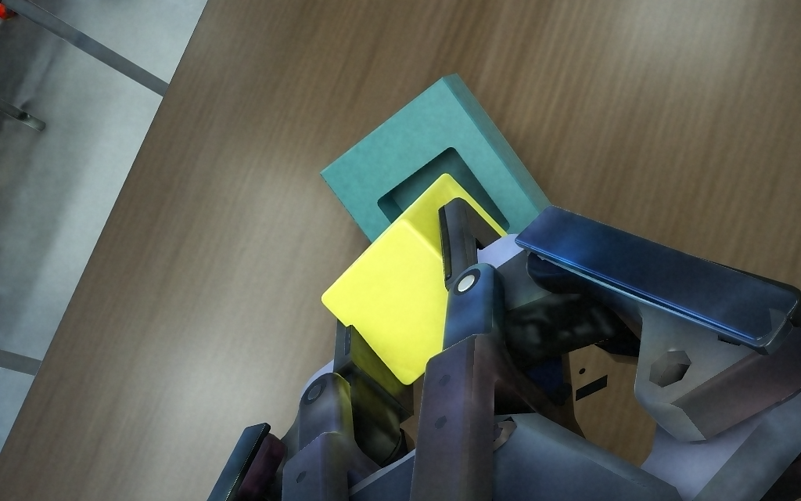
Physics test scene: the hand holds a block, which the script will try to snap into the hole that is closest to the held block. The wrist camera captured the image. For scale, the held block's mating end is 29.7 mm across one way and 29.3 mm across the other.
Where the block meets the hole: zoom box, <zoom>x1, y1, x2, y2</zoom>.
<zoom>310, 40, 650, 380</zoom>
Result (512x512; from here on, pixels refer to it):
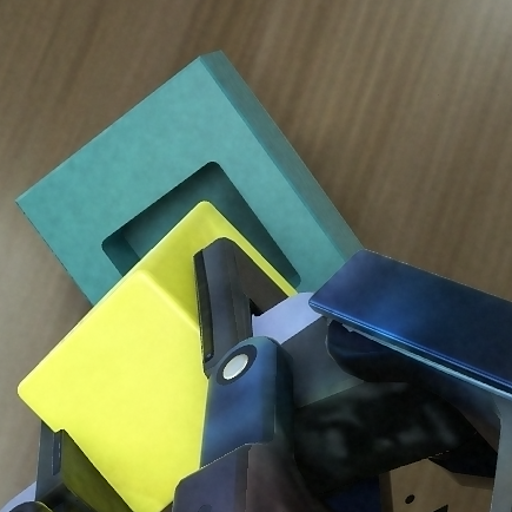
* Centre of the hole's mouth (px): [199, 262]
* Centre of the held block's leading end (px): [206, 300]
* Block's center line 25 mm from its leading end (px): [182, 337]
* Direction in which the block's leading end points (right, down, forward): [0.22, -0.27, 0.94]
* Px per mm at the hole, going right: 4.8
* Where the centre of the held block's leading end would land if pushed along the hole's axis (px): [215, 287]

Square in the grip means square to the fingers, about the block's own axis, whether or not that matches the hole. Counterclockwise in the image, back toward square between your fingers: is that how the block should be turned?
No

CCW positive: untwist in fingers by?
-7°

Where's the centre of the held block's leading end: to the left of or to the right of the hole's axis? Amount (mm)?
3.3 mm right

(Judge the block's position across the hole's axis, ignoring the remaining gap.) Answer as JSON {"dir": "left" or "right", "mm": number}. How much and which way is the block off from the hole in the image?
{"dir": "right", "mm": 3.3}

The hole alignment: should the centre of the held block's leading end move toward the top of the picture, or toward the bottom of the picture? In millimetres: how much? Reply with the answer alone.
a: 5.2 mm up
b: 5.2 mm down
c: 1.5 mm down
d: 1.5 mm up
a

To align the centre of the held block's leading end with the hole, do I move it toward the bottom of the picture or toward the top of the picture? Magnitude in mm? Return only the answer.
5.2 mm up

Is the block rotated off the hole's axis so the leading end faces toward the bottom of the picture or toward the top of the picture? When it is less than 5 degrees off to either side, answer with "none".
none

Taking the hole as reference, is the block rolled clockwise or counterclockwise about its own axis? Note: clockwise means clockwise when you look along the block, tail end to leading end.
Counterclockwise

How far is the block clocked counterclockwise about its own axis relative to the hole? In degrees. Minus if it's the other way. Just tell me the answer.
8
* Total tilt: 1 degree
